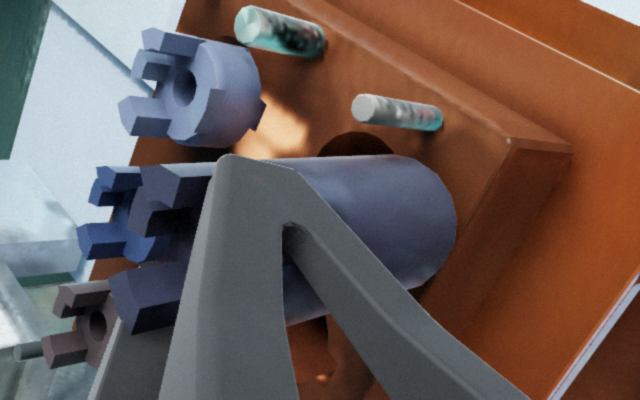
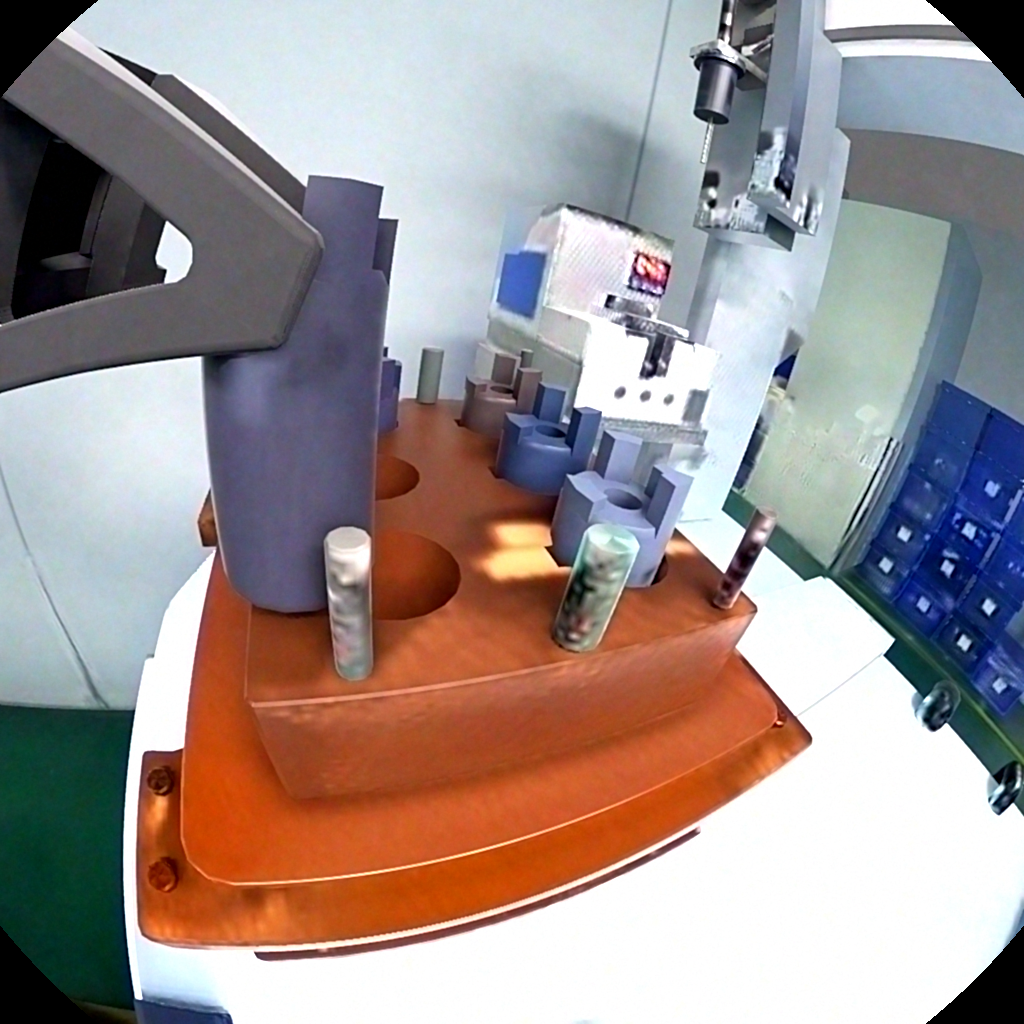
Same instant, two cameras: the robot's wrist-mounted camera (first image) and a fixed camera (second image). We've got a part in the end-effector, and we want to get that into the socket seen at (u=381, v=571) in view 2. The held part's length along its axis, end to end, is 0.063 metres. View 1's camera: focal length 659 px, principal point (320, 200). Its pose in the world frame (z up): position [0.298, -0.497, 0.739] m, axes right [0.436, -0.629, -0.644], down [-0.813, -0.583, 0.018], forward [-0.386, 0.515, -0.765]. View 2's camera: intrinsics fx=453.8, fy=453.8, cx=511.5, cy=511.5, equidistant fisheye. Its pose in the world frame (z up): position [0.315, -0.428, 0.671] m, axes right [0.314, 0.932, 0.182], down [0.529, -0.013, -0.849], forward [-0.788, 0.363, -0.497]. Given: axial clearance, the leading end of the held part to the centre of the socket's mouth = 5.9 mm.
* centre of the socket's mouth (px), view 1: (360, 195)
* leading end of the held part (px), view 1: (401, 222)
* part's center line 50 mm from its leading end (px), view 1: (222, 252)
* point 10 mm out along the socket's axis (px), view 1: (334, 195)
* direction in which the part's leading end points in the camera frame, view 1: [0.67, -0.07, 0.74]
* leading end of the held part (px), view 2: (300, 563)
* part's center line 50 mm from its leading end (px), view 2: (297, 276)
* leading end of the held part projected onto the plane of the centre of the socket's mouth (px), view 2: (303, 587)
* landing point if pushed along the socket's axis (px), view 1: (415, 221)
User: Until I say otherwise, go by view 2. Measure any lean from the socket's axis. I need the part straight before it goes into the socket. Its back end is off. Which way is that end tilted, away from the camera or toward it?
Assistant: Away from the camera.
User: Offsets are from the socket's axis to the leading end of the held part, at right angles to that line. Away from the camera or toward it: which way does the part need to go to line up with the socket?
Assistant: away
